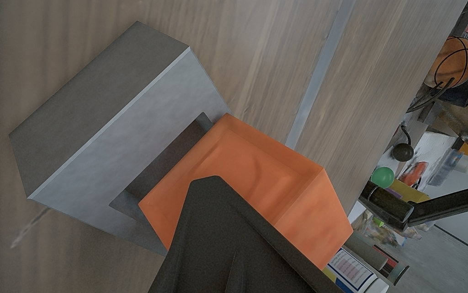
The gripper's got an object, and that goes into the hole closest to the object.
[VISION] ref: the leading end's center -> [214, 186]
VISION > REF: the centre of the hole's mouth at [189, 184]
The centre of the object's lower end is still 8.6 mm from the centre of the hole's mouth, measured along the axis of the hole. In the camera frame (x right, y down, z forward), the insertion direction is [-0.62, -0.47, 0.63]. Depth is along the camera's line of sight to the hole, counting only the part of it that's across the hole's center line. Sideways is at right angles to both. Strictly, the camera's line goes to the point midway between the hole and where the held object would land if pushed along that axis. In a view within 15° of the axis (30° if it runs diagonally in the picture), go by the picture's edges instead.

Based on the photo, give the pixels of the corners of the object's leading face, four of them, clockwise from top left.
[226, 111], [271, 173], [205, 247], [136, 204]

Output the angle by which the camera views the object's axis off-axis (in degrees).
47

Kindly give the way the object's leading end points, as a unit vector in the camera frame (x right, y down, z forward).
[-0.58, -0.40, 0.71]

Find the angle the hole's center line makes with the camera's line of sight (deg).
49

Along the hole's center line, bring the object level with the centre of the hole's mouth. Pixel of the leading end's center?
[204, 176]

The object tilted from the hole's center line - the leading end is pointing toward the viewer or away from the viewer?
away

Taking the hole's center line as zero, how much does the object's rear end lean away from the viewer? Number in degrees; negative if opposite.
-6
